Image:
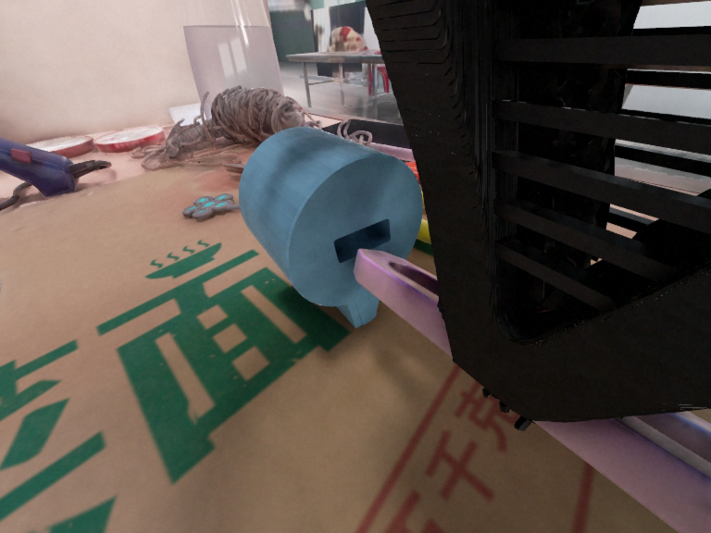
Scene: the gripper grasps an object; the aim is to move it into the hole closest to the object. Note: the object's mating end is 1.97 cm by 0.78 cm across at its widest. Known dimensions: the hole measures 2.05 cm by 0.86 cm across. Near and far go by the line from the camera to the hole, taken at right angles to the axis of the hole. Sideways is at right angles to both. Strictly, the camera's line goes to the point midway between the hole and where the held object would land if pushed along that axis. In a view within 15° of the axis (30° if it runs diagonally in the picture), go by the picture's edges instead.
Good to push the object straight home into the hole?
Not yet. Swing the object's rear end 5° toward the bottom of the picture and 4° to the far side, pivoting on its leading end. Turn it 29° counterclockwise, as seen from its rear end. Move the object 4.2 mm toward the top of the picture and 2.6 mm to the near side. Then slide it straight in.

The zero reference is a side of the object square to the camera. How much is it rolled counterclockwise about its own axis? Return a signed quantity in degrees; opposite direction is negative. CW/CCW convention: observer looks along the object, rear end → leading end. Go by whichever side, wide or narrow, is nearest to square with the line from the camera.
20

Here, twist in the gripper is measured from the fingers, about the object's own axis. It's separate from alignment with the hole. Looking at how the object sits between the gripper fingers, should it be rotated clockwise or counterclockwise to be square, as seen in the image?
Counterclockwise

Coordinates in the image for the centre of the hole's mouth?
[364, 240]

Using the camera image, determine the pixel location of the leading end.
[367, 261]

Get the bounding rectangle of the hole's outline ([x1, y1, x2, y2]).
[333, 219, 390, 261]

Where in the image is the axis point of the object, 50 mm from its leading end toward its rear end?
[550, 375]

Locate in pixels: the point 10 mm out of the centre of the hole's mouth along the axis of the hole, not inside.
[386, 256]

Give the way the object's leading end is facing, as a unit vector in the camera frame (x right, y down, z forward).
[-0.59, -0.40, 0.70]

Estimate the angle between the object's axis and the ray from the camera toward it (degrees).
47°

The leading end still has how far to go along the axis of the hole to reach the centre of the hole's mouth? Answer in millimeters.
3.7 mm

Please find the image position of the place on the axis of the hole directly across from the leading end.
[372, 246]

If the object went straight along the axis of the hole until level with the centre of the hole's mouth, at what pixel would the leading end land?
[360, 255]
